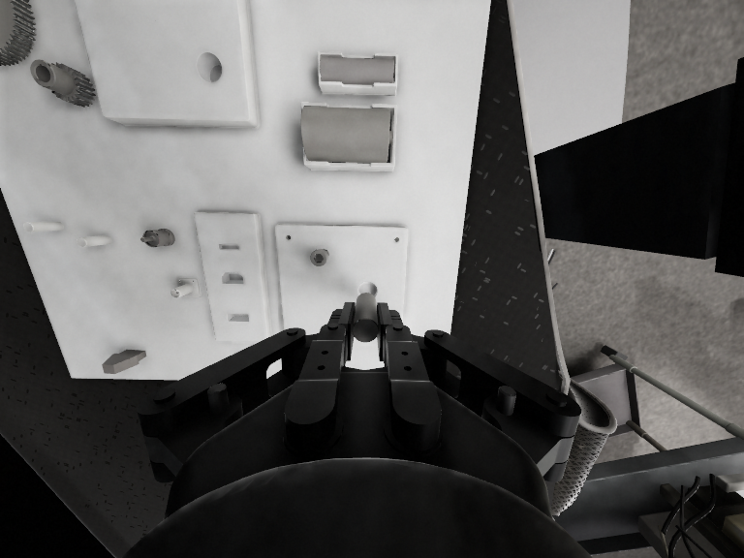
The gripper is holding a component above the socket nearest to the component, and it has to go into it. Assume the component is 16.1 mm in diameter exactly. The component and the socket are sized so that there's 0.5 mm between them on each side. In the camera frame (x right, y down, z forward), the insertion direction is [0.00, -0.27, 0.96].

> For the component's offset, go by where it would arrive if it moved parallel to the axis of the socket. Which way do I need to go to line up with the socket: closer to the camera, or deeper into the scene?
Closer to the camera.
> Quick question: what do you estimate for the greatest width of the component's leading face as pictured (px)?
20 px
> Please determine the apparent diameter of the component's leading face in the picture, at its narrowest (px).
19 px
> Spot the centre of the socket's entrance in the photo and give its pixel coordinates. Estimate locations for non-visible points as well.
[367, 291]
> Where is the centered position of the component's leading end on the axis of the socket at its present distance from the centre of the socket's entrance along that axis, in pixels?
[367, 299]
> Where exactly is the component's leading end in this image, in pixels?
[366, 301]
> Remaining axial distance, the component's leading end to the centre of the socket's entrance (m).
Hard to tell at this size: probably 0.010 to 0.032 m. A closer look would settle it.
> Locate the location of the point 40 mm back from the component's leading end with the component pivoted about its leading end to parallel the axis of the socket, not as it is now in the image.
[364, 324]
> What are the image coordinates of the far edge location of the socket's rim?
[366, 300]
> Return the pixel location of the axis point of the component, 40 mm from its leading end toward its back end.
[365, 324]
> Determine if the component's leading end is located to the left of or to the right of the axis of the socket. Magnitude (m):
Left, 0.001 m
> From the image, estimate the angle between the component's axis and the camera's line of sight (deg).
21°
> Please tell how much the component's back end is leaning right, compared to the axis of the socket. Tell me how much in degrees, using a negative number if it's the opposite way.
+1
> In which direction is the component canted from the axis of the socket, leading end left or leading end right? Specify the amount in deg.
Left, 1°
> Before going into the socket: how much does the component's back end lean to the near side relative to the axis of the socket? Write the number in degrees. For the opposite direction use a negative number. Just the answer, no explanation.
0
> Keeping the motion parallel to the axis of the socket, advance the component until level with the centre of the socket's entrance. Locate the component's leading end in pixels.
[366, 293]
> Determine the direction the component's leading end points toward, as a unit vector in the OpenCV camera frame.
[-0.01, -0.26, 0.97]
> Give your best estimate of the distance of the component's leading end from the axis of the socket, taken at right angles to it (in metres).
0.002 m
